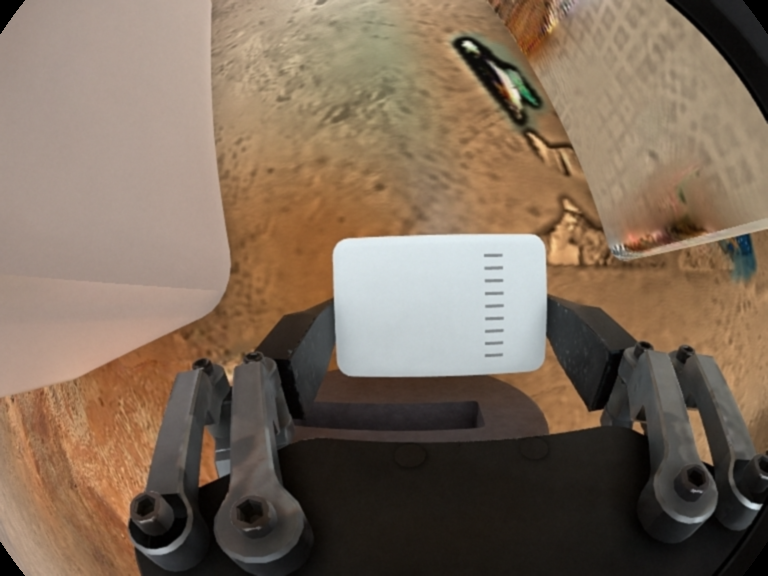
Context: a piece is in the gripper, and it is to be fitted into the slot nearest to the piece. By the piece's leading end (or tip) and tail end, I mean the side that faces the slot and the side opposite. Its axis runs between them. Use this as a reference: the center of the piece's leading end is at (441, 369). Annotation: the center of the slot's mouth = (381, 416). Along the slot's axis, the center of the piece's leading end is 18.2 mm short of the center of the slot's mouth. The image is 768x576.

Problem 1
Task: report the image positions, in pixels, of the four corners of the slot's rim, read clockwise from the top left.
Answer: (299, 400), (477, 400), (486, 427), (279, 424)

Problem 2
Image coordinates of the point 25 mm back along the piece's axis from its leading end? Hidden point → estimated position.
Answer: (441, 307)

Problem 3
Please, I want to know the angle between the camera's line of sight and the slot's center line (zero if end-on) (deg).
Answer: 61 degrees

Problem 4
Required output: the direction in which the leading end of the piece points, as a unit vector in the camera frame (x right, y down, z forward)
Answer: [0.03, 1.00, 0.03]

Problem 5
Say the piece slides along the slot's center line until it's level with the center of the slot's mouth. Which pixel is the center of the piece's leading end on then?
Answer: (441, 409)

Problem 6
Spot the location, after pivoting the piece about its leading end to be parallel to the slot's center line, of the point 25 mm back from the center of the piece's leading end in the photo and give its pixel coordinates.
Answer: (440, 308)

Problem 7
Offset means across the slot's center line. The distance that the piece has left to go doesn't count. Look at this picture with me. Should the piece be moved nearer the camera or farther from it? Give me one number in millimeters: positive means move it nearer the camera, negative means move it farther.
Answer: +3.3 mm

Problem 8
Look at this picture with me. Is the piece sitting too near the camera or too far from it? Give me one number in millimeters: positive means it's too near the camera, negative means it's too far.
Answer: -3.3 mm

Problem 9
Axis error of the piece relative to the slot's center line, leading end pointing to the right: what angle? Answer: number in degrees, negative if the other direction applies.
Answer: -1

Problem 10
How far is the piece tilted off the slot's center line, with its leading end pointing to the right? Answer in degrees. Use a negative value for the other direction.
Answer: -1

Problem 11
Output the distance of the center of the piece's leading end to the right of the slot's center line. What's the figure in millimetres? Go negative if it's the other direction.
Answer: 24.7

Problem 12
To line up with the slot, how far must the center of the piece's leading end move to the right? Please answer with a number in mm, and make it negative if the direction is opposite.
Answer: -24.7

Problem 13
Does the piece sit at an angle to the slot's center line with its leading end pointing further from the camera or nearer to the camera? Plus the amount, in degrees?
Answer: Nearer, 4 degrees

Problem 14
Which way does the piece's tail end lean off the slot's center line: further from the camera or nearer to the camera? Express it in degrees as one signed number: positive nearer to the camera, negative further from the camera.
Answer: -4

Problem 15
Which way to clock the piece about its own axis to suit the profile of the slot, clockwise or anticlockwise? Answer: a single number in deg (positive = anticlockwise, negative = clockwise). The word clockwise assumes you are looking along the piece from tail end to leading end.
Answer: -1
